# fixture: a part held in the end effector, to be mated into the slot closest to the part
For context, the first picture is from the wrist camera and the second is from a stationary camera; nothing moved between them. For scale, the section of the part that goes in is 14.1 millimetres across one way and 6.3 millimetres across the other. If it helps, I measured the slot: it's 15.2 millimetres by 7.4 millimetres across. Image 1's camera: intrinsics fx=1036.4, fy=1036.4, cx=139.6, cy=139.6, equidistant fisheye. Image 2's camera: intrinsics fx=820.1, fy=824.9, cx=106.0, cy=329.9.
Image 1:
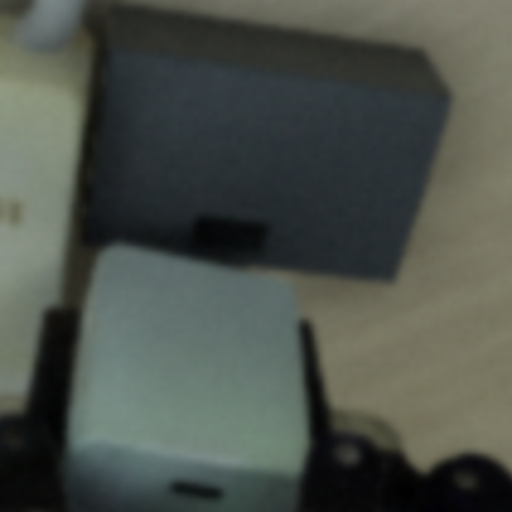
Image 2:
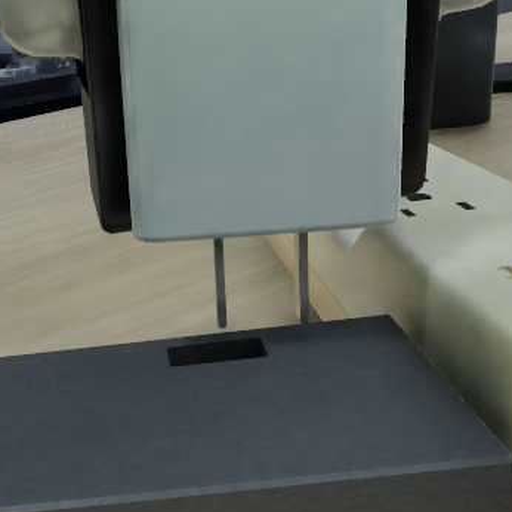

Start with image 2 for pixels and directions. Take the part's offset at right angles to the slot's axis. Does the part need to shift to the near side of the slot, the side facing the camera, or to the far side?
near
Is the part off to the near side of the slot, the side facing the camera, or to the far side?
far
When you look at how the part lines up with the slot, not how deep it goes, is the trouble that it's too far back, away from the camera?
Yes
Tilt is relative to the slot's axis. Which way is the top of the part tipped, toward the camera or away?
away
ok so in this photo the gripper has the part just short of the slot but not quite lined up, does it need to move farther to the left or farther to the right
farther to the left
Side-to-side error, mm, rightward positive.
7.4 mm
